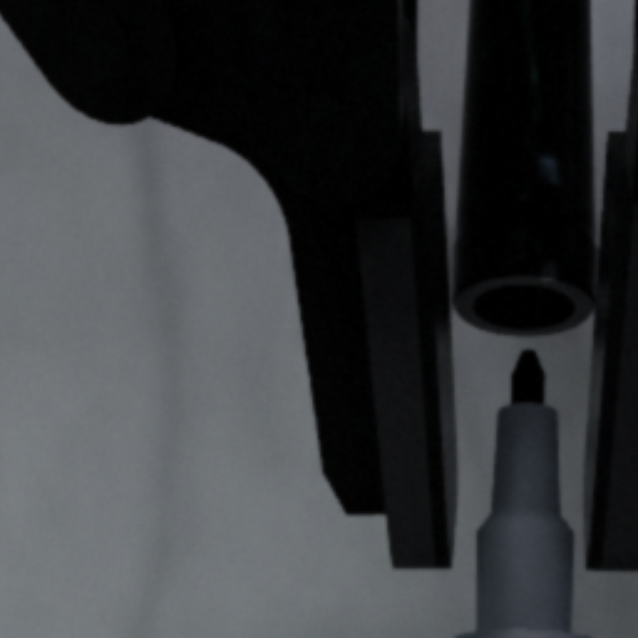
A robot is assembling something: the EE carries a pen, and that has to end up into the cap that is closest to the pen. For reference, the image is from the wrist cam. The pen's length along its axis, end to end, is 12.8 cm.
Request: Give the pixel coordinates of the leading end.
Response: (528, 351)
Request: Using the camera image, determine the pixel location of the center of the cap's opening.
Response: (523, 307)
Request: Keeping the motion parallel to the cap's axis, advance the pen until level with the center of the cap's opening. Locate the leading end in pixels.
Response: (529, 301)
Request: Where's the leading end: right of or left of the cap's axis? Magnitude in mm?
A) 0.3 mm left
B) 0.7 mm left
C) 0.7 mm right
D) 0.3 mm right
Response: C
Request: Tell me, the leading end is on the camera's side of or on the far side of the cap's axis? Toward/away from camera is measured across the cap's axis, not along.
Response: camera's side
